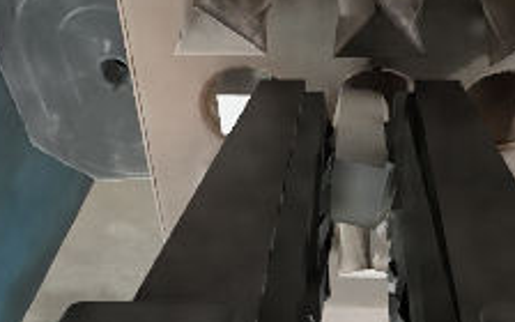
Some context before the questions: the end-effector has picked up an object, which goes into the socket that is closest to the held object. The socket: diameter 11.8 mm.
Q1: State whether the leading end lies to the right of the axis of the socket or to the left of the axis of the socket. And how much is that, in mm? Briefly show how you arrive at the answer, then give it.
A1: Leading end at [360, 110], socket at [376, 110]
Gap along the axis ≈ 3.6 mm
Pushed straight in, it lands at [360, 95]
Its miss has a component of 16.0 px left
Scale that way ≈ 7.6 px/mm
Offset = 16.0 / 7.6 = 2.1 mm
=> left, 2.1 mm

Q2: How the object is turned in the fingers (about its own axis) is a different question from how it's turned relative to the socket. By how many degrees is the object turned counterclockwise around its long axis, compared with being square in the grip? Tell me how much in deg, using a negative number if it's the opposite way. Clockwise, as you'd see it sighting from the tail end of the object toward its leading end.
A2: -13

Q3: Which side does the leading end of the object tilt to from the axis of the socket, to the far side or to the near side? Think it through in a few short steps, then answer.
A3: Leading end at [360, 110]
20 mm back along its center line: [359, 168]
If it were straight, that would be at [355, 219]
The difference has a component of 44.9 px to the near side
At about 7.58 px/mm, that's 44.9 / 7.58 = 5.9 mm
Its tail end leans asin(5.9 / 20) = 17° that way, so its leading end points to the far side
=> far side

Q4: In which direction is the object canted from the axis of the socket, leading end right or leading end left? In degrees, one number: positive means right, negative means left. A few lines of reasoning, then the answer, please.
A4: Leading end at [360, 110]
20 mm back along its center line: [359, 168]
If it were straight, that would be at [355, 219]
The difference has a component of 3.3 px right
At about 9.89 px/mm, that's 3.3 / 9.89 = 0.3 mm
Its tail end leans asin(0.3 / 20) = 1° that way, so its leading end points left
=> -1

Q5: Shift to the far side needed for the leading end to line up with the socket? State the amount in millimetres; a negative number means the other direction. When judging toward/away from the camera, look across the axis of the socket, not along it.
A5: 2.3

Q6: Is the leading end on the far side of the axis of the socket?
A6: no
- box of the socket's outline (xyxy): [331, 71, 421, 146]
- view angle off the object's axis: 17°
